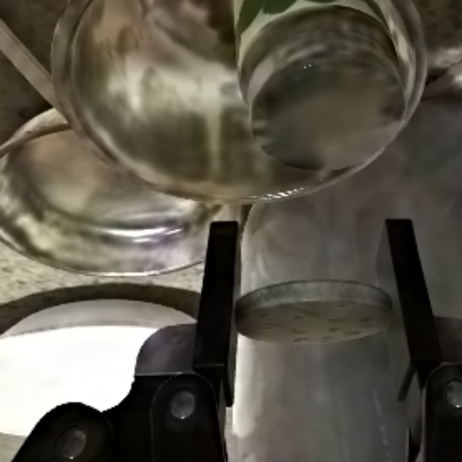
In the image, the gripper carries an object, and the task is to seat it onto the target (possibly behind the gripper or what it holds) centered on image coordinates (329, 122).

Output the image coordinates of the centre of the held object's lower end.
(312, 304)
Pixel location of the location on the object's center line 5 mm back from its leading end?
(313, 325)
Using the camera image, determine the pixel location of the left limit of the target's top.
(250, 135)
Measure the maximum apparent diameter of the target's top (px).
158 px
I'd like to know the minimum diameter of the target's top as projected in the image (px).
110 px
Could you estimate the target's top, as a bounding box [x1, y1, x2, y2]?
[250, 60, 406, 172]
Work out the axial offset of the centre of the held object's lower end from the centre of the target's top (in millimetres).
34 mm
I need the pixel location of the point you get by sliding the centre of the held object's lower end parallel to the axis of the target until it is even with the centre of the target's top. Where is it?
(298, 192)
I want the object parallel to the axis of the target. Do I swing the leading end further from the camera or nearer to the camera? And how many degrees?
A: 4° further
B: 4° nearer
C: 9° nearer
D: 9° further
D
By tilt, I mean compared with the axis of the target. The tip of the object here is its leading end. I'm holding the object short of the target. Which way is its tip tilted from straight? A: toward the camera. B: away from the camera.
A
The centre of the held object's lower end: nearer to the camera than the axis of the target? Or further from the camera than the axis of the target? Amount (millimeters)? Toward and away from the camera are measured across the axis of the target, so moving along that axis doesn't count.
further, 27 mm
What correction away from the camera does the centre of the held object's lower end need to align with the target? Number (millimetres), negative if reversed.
-27
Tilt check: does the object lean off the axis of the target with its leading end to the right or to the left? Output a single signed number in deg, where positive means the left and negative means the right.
-5
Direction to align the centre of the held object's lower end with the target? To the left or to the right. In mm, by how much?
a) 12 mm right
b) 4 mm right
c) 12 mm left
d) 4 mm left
a
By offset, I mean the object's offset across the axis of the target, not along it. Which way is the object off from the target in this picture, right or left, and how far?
Left, 12 mm
